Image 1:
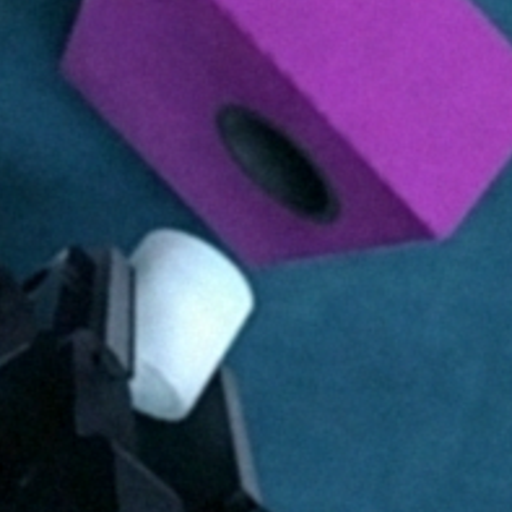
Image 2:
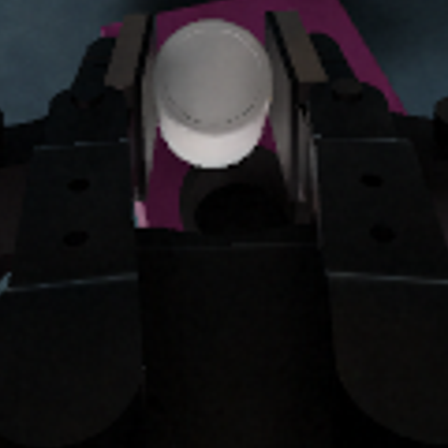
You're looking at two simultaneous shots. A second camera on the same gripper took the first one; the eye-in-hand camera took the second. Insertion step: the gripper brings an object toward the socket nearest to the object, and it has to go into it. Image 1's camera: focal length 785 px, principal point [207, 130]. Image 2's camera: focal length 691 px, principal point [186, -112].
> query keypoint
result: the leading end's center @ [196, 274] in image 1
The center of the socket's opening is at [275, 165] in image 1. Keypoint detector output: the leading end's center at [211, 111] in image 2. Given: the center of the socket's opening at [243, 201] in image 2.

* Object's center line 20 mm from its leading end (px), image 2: [212, 82]
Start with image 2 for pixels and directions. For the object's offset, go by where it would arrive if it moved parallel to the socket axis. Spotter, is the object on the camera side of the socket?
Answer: No
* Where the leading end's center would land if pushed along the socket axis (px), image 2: [210, 165]
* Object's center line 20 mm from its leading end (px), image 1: [141, 355]
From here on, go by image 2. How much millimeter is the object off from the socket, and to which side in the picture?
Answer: 8.8 mm to the left
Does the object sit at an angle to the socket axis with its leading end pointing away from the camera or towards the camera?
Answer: Away
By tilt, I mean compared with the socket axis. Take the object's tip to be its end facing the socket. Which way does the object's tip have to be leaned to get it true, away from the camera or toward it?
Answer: Toward
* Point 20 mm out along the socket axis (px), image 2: [247, 157]
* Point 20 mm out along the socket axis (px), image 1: [207, 238]
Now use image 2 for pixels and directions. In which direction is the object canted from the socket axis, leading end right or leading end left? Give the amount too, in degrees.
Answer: Left, 1°
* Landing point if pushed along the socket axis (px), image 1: [272, 192]
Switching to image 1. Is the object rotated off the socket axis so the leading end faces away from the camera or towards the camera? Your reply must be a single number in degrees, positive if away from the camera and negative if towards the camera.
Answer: 15
